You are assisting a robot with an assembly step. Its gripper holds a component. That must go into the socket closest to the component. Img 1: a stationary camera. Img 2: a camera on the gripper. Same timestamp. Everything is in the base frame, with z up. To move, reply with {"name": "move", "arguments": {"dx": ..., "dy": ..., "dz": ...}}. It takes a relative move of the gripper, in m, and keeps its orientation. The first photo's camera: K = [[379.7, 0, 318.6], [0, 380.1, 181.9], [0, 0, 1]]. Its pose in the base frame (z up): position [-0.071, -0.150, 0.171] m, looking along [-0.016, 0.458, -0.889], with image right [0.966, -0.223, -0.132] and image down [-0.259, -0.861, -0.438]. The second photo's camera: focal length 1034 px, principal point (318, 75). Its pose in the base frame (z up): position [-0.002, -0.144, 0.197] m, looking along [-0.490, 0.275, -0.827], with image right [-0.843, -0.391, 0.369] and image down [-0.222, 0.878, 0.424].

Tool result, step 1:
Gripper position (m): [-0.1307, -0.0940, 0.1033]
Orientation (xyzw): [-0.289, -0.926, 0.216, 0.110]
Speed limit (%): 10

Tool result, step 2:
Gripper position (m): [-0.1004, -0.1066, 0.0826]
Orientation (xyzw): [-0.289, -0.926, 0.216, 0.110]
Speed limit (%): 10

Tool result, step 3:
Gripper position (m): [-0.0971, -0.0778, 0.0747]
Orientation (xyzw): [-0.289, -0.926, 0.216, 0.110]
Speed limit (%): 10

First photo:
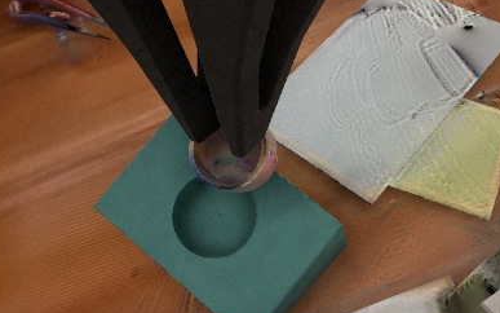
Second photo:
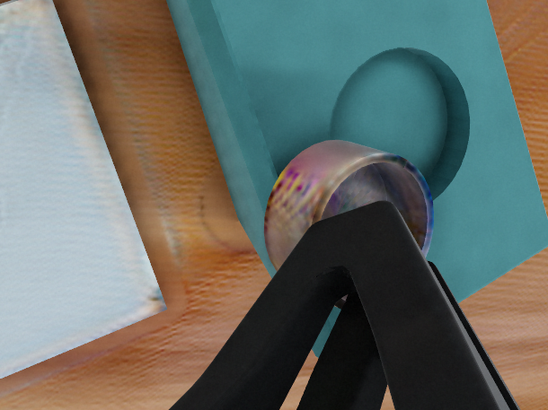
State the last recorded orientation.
[-0.289, -0.926, 0.216, 0.110]
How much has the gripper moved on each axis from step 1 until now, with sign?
[0.0336, 0.0162, -0.0286]
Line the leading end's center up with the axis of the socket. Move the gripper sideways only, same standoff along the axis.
{"name": "move", "arguments": {"dx": -0.0172, "dy": -0.0162, "dz": -0.0061}}
